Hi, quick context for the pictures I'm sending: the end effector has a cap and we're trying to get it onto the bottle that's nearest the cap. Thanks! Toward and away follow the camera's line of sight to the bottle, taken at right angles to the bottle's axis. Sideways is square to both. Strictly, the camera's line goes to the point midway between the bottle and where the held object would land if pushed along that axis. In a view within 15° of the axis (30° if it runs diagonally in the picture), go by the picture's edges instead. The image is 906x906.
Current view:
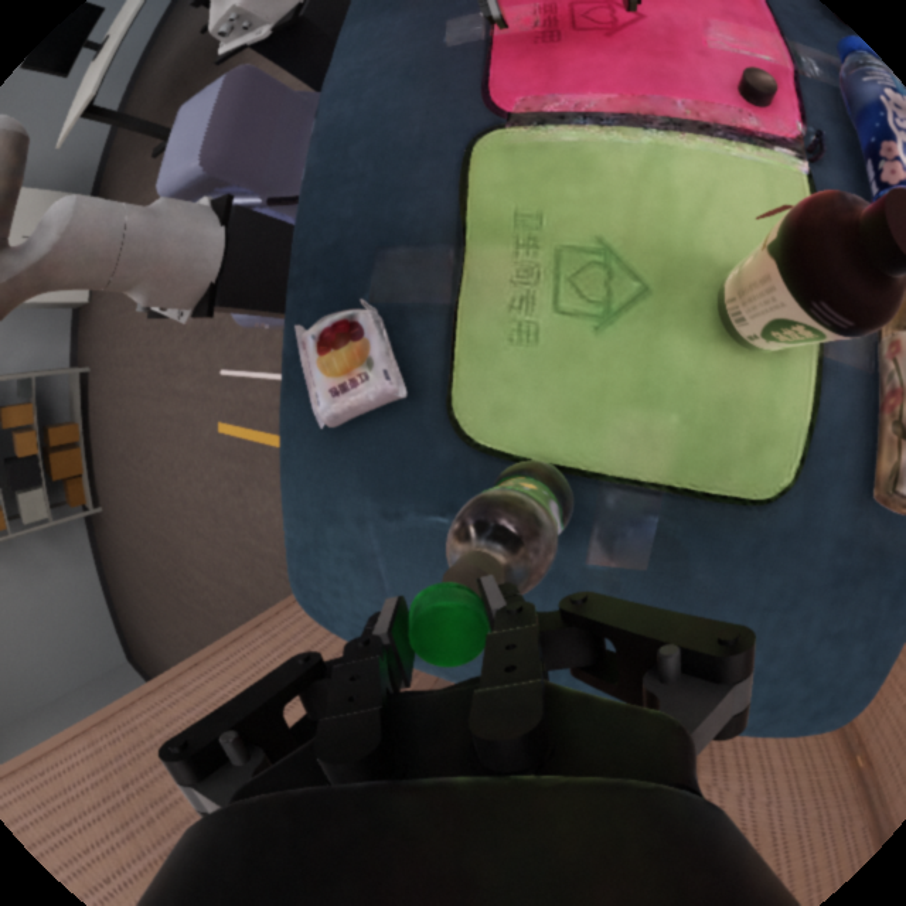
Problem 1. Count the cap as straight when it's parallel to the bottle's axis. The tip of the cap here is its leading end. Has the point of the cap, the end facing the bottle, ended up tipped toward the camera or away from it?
Away from it

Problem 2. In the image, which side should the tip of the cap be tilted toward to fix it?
Right

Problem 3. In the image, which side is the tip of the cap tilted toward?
Left

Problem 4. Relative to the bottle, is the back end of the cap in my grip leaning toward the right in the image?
Yes
